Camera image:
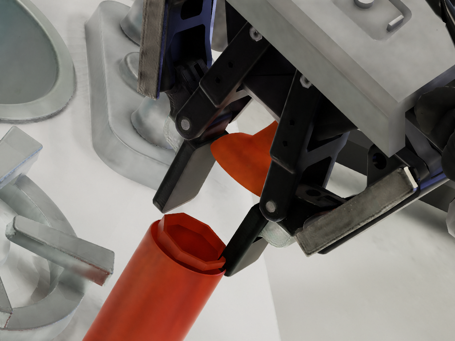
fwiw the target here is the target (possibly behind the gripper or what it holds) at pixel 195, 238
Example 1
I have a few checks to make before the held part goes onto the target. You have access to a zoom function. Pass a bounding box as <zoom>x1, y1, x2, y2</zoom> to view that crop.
<zoom>110, 120, 310, 320</zoom>
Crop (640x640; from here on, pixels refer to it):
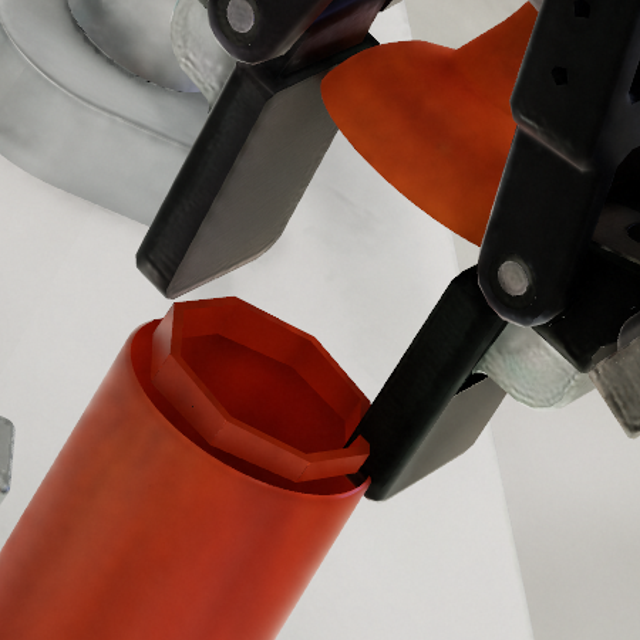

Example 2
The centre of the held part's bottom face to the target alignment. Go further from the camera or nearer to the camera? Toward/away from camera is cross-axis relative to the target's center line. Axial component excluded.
nearer

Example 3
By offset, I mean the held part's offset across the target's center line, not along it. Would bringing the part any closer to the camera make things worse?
No

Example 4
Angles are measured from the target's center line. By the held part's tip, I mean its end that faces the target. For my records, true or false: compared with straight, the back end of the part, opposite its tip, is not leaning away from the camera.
False

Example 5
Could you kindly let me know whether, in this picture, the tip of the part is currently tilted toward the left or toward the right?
The tip is tilted toward the left.

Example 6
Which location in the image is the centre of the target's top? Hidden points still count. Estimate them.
(271, 377)

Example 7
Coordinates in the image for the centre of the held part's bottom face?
(434, 171)

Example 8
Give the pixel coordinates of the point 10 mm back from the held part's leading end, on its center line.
(485, 110)

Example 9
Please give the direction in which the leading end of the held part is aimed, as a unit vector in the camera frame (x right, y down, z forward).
[-0.61, 0.73, 0.30]

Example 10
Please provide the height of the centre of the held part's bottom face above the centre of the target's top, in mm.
26.9

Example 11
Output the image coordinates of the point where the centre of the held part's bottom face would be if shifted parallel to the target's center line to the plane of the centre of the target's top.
(321, 331)

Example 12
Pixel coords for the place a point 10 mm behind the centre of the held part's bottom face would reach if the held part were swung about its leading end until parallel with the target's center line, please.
(478, 110)
